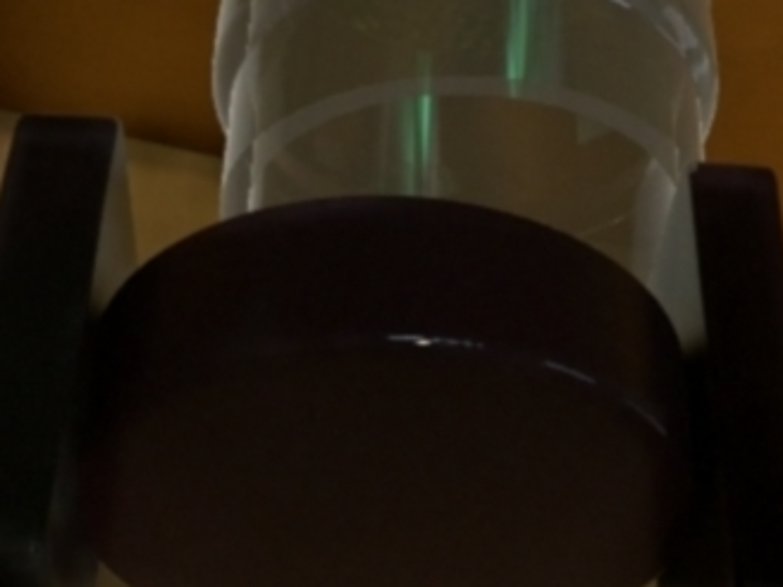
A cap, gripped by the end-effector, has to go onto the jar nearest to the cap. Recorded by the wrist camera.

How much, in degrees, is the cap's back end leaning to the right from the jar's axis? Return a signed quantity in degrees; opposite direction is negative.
0
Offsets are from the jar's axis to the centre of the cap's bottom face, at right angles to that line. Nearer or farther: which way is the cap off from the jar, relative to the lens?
Farther
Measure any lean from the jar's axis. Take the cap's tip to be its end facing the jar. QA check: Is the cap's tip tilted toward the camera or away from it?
The tip is tilted 7° away from the camera.
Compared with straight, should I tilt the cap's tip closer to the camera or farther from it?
Closer to the camera.
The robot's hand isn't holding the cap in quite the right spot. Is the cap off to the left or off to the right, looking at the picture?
It's off to the left.
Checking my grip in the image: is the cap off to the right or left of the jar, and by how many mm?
Left, 5 mm
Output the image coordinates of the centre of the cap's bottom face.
[392, 387]
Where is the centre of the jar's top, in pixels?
[466, 230]
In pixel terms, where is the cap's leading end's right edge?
[681, 391]
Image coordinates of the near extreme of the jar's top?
[474, 74]
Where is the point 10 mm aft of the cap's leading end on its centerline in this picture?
[388, 502]
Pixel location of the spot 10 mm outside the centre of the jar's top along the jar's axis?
[465, 339]
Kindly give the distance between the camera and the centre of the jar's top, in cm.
12.3 cm
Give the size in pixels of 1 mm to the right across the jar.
12.6
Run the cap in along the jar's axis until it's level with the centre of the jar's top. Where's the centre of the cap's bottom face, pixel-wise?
[397, 240]
